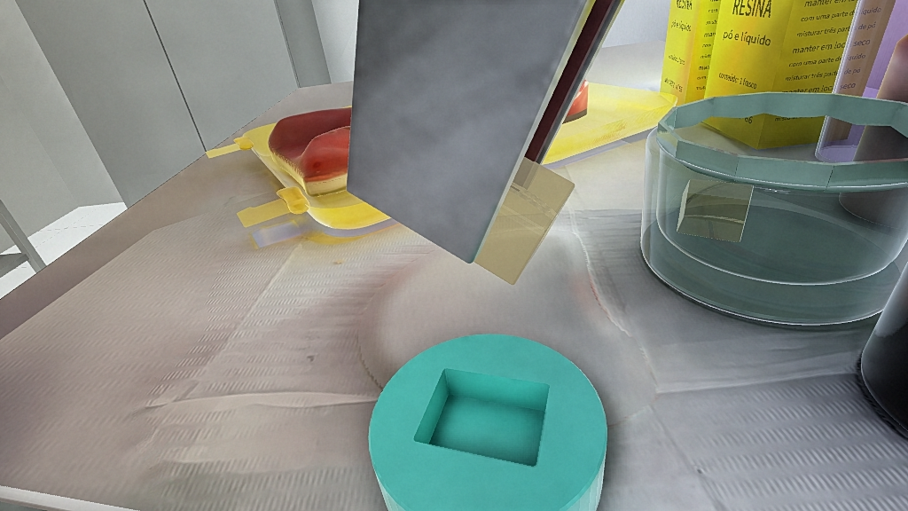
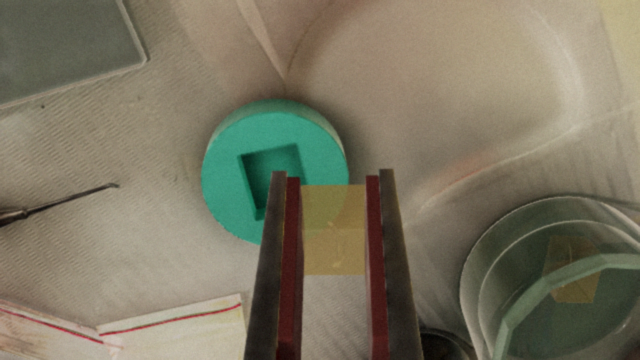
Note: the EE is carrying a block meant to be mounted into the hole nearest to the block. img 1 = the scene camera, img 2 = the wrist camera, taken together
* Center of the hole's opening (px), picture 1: (484, 411)
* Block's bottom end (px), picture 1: (483, 232)
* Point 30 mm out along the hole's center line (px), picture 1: (470, 285)
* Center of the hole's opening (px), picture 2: (275, 182)
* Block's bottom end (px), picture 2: (333, 209)
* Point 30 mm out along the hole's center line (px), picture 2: (274, 228)
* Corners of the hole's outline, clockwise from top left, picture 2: (236, 155), (296, 142), (313, 208), (255, 221)
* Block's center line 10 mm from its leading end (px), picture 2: (333, 240)
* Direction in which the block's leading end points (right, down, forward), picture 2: [0.00, -0.76, 0.65]
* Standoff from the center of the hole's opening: 31 mm
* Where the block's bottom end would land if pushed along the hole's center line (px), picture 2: (326, 165)
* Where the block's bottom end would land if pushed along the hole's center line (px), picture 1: (493, 351)
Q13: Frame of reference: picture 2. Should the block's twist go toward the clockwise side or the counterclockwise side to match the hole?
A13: counterclockwise
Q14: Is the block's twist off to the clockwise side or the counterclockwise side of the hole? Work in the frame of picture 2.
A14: clockwise
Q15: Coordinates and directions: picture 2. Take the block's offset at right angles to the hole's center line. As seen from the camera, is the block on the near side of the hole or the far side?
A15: near
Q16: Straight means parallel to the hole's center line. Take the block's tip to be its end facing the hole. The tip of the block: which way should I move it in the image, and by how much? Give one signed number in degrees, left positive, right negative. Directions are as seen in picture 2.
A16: 4°
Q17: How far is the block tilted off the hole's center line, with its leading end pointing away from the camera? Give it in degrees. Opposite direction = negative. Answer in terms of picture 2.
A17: -26
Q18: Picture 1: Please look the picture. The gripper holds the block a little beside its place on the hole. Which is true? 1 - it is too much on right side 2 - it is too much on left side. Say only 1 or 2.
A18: 1
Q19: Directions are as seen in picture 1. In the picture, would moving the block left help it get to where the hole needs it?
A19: Yes
